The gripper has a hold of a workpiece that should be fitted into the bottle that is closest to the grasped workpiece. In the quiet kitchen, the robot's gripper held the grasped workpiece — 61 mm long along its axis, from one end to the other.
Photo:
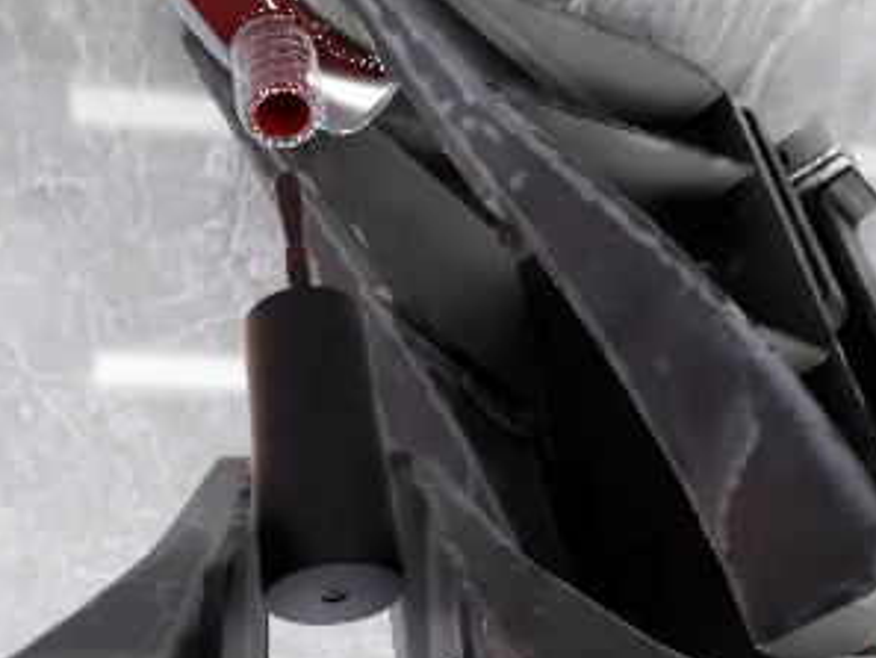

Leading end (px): (286,177)
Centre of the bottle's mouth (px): (282,115)
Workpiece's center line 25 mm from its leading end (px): (303,325)
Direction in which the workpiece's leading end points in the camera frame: [-0.11, -0.81, 0.57]
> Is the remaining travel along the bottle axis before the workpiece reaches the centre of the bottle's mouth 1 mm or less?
No
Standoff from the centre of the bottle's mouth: 6.7 mm
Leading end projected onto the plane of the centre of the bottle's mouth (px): (283,144)
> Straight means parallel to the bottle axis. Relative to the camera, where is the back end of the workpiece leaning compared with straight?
Away from the camera
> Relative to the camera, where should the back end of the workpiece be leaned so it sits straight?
Toward the camera
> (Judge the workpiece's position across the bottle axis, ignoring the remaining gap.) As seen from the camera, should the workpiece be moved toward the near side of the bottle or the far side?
near
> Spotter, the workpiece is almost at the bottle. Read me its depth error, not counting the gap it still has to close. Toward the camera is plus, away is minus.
-4.8 mm
